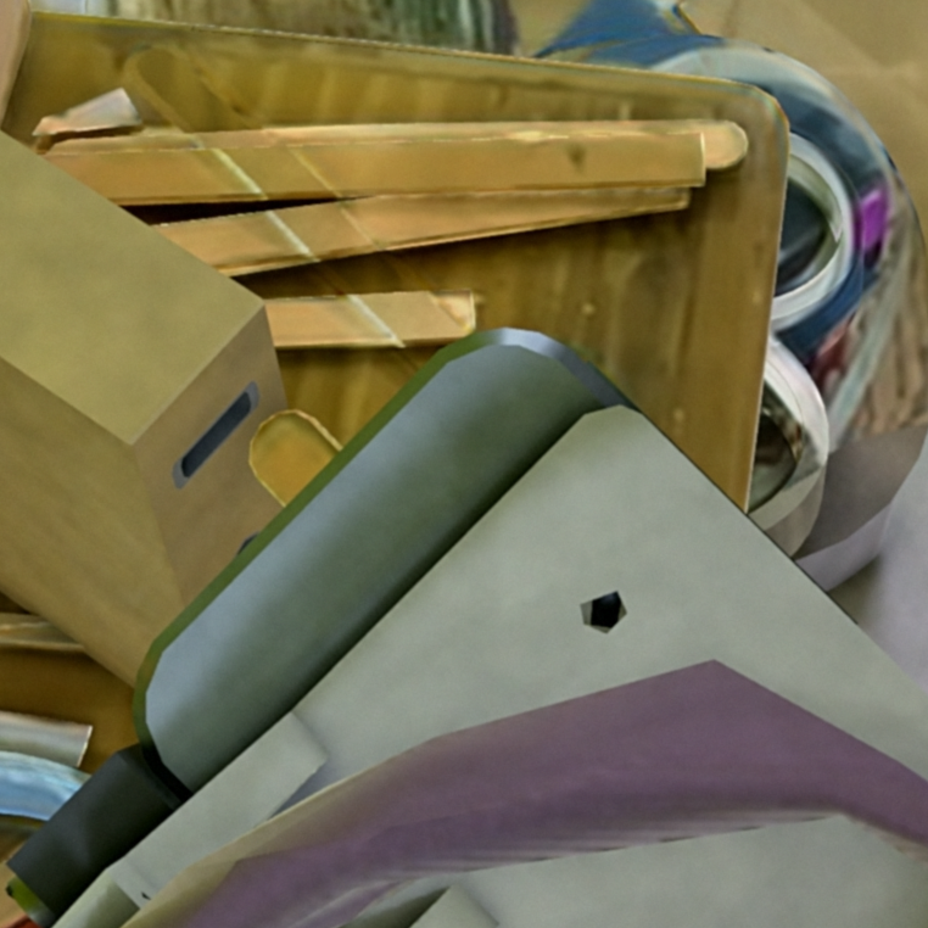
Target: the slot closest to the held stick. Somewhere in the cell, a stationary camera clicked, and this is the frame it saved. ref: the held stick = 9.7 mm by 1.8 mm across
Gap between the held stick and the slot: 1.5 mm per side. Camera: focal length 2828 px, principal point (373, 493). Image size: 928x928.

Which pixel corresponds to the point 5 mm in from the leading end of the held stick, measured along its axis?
(290, 453)

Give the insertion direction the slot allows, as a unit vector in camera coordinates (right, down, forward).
[-0.77, -0.51, 0.37]

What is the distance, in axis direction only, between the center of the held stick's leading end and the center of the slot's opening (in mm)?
8 mm

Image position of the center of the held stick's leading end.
(263, 424)

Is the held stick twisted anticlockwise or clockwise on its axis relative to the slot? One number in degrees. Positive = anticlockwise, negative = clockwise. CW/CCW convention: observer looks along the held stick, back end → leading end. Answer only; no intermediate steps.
26

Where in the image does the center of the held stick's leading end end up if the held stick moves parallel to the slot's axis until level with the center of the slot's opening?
(209, 388)

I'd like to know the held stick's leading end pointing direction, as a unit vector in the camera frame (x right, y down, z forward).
[-0.65, -0.68, 0.34]

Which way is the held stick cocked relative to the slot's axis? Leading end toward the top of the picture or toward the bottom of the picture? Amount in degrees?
Up, 12 degrees

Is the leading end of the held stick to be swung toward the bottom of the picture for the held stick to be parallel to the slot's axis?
Yes

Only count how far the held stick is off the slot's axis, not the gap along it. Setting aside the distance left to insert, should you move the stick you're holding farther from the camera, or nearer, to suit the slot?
Farther

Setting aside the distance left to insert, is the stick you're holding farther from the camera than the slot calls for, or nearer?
Nearer

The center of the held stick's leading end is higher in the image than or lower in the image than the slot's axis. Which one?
Higher

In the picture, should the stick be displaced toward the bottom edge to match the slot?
Yes

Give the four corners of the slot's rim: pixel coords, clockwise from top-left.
(247, 388), (252, 409), (185, 481), (179, 461)

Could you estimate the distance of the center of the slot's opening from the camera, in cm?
34.2 cm

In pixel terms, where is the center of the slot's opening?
(216, 435)
